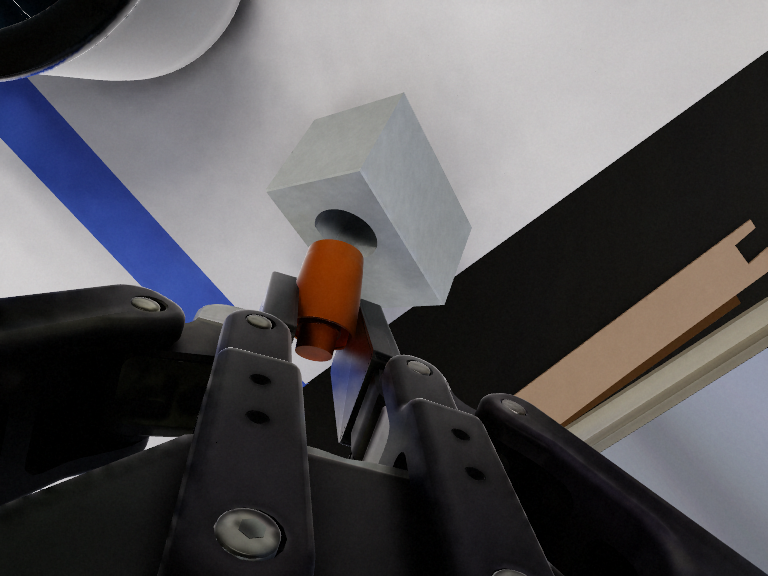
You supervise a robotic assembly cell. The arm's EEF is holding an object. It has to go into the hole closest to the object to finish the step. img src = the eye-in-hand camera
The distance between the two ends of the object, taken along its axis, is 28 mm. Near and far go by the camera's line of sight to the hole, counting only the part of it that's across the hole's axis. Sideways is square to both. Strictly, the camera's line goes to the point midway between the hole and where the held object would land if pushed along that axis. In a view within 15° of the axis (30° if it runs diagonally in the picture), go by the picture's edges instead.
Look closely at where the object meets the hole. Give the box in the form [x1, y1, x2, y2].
[230, 140, 500, 410]
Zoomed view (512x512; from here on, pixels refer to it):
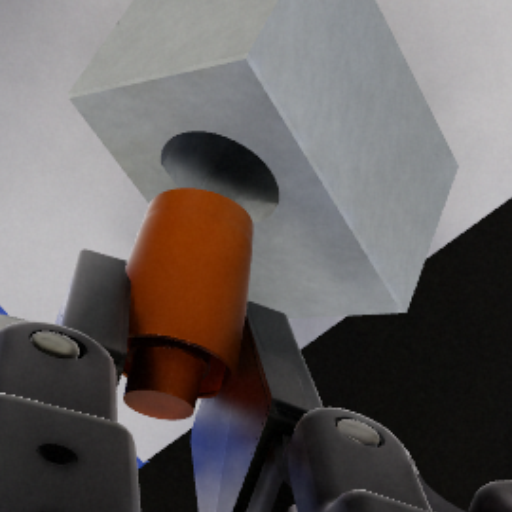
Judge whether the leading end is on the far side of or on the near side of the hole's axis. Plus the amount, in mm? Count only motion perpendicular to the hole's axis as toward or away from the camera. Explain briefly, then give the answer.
Leading end at [201, 218], hole at [219, 179]
Gap along the axis ≈ 10.0 mm
Pushed straight in, it lands at [227, 169]
Its miss has a component of 13.1 px to the near side
Scale that way ≈ 4.31 px/mm
Offset = 13.1 / 4.31 = 3.0 mm
Answer: near side, 3.0 mm
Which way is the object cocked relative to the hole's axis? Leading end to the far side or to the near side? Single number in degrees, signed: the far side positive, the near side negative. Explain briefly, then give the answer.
If it were straight, the object would be seen about 54° from end-on
It's seen about 58° from end-on
Its tail end leans 58 - 54 = 4° to the far side, so its leading end points to the near side
Answer: -4
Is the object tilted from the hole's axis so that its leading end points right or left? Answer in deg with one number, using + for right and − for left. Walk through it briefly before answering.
Leading end at [201, 218]
20 mm back along its center line: [171, 347]
If it were straight, that would be at [141, 330]
The difference has a component of 34.8 px right
At about 7.82 px/mm, that's 34.8 / 7.82 = 4.5 mm
Its tail end leans asin(4.5 / 20) = 13° that way, so its leading end points left
Answer: -13
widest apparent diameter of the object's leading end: 109 px
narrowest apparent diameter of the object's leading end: 58 px
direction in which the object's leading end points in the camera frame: [0.15, -0.86, 0.50]
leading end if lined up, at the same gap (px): [192, 228]
